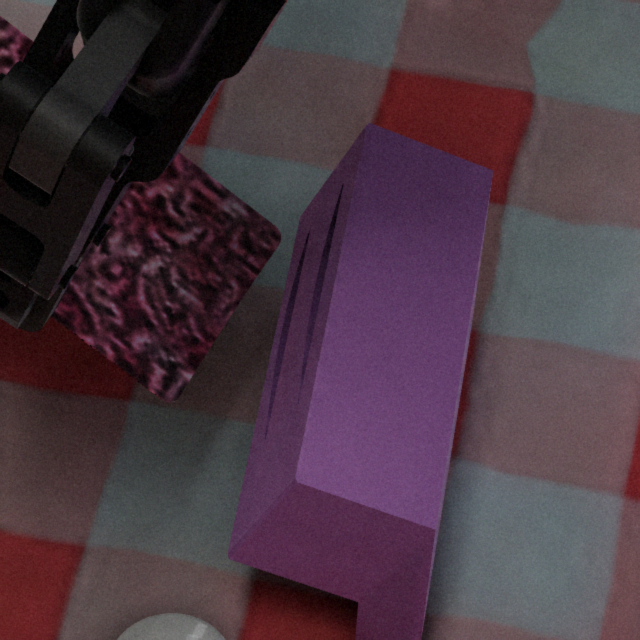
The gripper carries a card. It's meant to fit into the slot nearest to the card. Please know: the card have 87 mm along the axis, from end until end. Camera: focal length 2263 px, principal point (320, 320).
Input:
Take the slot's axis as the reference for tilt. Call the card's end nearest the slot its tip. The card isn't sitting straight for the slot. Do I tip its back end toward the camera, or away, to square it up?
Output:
Toward

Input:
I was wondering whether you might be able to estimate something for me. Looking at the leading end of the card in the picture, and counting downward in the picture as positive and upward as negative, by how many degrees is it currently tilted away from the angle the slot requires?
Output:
+17°

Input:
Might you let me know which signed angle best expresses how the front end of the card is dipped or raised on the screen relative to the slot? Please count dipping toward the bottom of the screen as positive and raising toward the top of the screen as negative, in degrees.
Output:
+17°

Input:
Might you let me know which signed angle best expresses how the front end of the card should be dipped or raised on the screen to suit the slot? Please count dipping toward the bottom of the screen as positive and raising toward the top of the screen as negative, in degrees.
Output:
-17°
